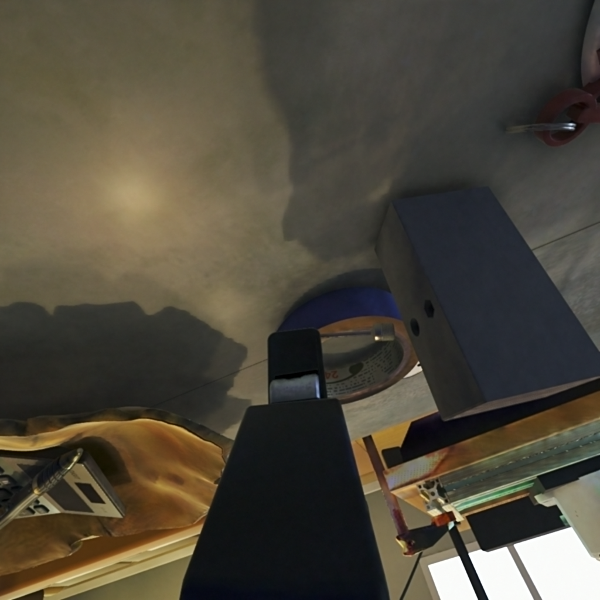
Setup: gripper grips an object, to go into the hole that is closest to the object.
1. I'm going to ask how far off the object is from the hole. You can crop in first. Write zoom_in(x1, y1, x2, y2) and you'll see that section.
zoom_in(270, 270, 430, 430)
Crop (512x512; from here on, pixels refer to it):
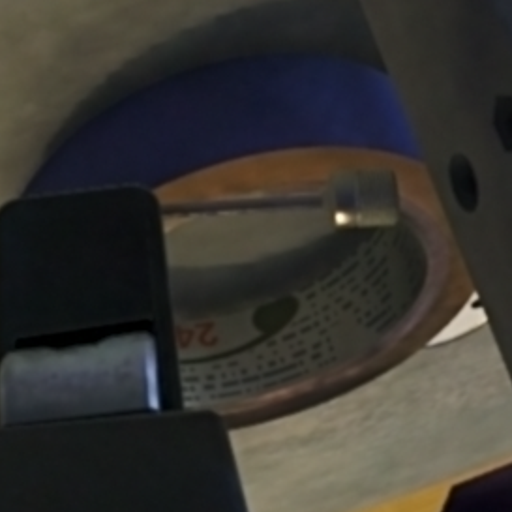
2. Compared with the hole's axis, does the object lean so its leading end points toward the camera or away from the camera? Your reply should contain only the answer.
toward
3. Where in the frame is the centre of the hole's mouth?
(463, 182)
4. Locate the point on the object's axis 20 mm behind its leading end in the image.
(241, 206)
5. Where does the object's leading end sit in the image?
(394, 196)
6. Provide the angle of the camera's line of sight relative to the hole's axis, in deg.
65
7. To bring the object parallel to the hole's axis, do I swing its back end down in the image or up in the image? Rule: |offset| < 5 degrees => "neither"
down
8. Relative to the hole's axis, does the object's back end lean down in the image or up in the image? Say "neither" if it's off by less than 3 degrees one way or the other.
up
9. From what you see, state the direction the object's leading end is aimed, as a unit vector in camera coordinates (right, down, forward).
[0.99, -0.08, -0.09]
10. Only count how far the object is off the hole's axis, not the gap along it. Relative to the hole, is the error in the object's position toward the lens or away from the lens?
Toward the lens
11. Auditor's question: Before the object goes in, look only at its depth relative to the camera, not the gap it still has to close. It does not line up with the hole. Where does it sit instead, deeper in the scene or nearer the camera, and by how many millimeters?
Nearer the camera, 5.3 mm
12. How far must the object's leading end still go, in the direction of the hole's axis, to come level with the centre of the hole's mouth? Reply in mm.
12.1 mm
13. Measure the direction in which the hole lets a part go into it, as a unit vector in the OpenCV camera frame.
[0.98, -0.17, 0.12]
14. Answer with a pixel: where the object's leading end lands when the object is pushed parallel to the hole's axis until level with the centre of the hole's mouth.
(480, 179)
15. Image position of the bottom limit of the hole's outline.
(470, 212)
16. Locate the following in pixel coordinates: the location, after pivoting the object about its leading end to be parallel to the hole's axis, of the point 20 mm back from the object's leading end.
(248, 224)
